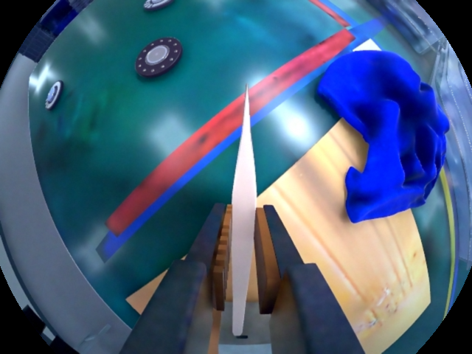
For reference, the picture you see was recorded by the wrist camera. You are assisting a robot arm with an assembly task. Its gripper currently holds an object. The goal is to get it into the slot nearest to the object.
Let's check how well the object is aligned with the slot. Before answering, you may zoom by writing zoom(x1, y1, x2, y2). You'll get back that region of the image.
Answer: zoom(190, 254, 290, 354)
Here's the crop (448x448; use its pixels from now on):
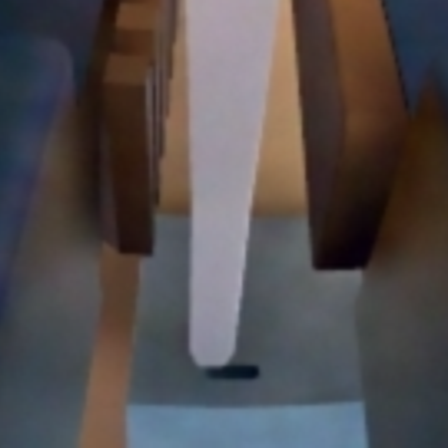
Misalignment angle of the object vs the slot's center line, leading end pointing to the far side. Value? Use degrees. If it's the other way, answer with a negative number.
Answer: -1
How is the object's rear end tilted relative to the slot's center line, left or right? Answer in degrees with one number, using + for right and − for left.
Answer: 0
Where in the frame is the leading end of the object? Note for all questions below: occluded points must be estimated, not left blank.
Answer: (211, 361)
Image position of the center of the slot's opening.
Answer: (232, 372)
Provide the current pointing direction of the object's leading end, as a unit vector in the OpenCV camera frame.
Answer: [-0.04, 1.00, -0.02]
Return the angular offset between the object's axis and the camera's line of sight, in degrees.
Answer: 39°
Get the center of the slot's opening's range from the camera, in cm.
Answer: 11.4 cm
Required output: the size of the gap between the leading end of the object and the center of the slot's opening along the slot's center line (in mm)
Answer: 1.8 mm
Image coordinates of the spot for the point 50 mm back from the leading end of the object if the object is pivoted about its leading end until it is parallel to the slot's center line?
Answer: (229, 52)
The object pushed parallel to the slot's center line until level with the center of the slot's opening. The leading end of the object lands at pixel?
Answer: (210, 369)
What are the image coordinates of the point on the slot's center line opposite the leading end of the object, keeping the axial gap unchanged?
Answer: (232, 364)
